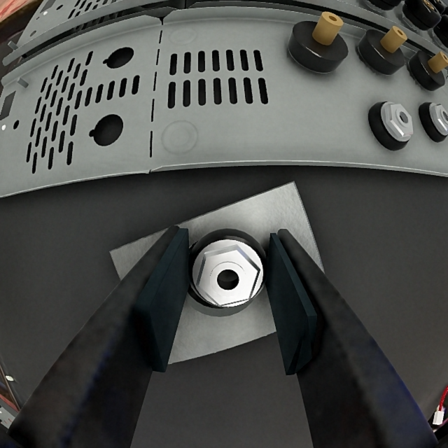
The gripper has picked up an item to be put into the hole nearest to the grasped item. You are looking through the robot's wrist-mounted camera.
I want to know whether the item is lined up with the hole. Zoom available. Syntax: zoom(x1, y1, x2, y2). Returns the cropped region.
zoom(110, 150, 320, 360)
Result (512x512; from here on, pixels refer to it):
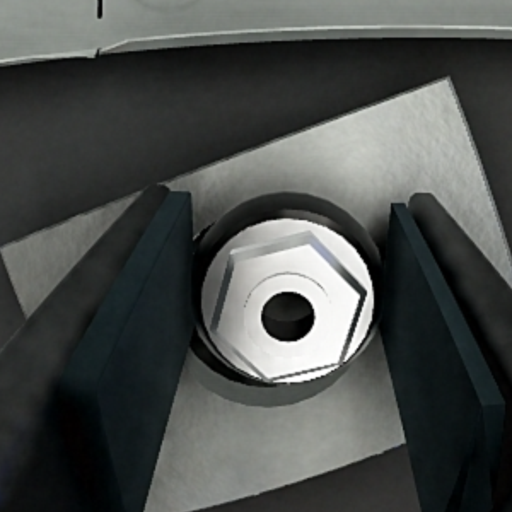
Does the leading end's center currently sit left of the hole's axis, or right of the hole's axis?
Right
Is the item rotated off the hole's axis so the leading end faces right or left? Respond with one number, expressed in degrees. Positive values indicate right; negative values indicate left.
1
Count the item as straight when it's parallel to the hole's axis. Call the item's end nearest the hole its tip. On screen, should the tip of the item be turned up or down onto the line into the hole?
down
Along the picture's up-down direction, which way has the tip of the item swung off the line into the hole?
Upward
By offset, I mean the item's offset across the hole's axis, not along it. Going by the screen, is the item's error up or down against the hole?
The error is up on the screen.
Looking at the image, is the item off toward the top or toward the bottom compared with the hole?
It's off toward the top of the image.
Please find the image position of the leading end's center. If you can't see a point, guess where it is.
[286, 286]
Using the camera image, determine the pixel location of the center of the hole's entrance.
[266, 312]
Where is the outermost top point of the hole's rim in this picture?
[265, 208]
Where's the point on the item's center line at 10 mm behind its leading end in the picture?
[287, 305]
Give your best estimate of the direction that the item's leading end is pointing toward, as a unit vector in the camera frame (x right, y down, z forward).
[0.00, -0.07, 1.00]
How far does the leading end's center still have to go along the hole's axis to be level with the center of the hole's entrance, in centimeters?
Can't tell exactly when looking along the axis: about 0.00 to 1.10 cm. A side view would help.
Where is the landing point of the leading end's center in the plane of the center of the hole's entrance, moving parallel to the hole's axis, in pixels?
[286, 283]
